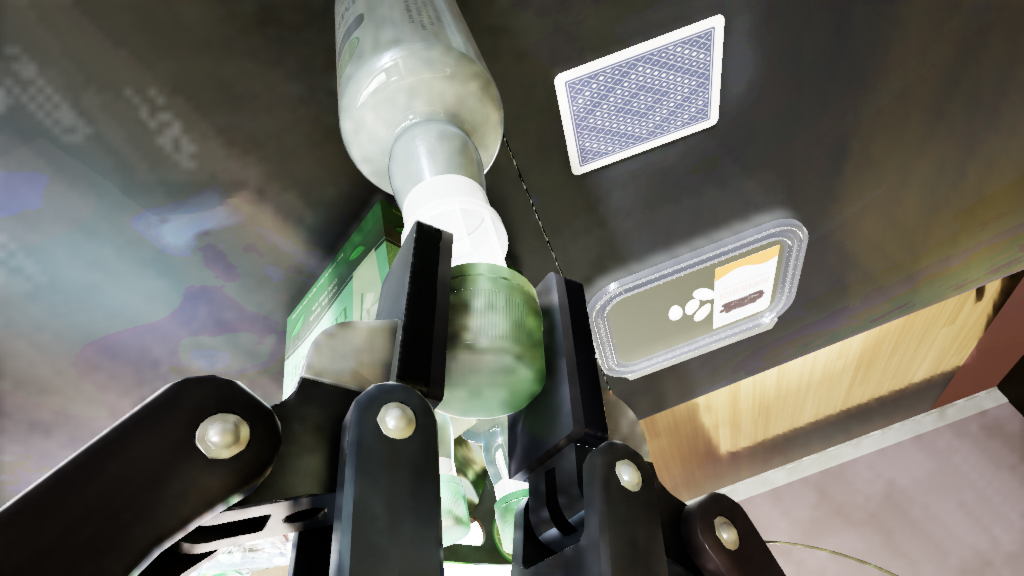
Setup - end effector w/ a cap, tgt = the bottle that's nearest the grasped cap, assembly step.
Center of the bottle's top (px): x=464, y=283
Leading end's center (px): x=479, y=305
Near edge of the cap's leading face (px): x=468, y=261
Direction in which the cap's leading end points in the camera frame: [-0.03, -0.71, 0.70]
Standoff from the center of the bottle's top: 5 mm
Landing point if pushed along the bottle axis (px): x=474, y=288

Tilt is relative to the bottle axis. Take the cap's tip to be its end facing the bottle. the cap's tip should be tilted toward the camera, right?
yes

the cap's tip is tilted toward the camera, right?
no

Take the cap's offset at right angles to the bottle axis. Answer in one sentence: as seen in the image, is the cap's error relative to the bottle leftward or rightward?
Its error is rightward.

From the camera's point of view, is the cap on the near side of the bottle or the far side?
The far side.

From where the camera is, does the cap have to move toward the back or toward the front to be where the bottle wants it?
front

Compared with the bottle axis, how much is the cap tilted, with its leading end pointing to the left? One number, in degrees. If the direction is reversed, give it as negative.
-12

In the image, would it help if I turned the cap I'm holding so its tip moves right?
No
